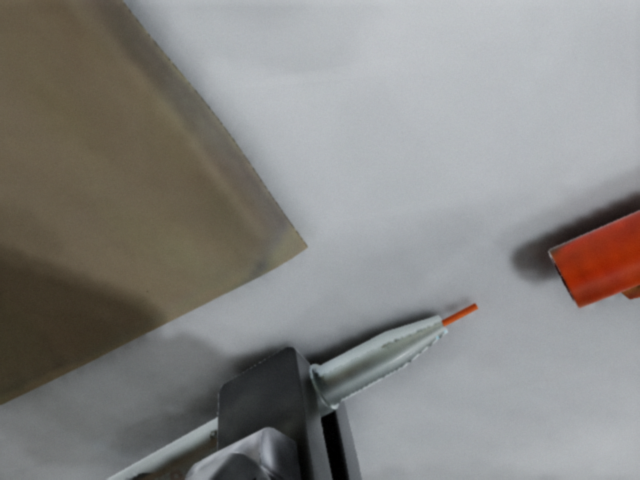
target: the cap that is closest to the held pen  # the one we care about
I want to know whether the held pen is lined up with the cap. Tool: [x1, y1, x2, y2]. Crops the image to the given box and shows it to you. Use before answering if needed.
[280, 120, 640, 480]
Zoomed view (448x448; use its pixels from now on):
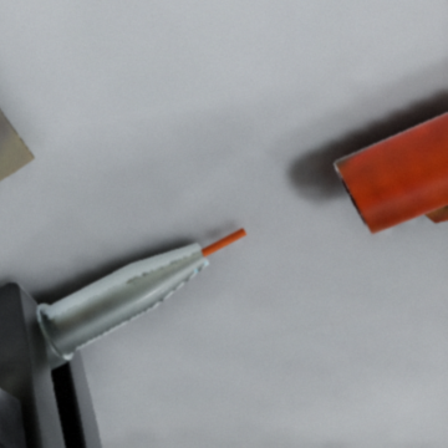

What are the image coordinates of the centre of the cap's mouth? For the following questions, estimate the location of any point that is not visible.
(351, 198)

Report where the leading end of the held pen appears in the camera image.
(244, 230)

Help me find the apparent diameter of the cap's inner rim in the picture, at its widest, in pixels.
64

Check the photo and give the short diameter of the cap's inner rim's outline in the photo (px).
3

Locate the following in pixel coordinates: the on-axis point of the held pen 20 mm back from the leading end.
(142, 285)

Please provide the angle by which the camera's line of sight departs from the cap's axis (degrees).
88

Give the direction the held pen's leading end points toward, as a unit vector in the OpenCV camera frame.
[0.83, -0.51, -0.22]

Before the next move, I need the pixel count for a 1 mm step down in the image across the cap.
6.7

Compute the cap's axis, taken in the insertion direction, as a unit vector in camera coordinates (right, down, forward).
[0.85, -0.43, -0.31]

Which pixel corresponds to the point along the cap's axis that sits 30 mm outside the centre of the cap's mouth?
(176, 270)

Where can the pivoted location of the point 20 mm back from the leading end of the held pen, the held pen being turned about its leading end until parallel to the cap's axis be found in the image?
(139, 275)

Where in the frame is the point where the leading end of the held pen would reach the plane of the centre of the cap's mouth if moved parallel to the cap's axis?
(345, 188)

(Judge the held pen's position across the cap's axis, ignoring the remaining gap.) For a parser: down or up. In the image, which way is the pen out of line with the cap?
up

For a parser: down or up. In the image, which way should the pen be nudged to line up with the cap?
down

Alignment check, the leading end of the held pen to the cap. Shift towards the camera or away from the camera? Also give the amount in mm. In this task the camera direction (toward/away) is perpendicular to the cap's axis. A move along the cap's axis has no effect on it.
Unclear from this view: somewhere between 20.0 mm towards and 1.0 mm away. I'd look again from closer, or from another side.

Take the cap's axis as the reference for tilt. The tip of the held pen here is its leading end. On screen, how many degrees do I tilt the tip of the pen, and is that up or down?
5°, down
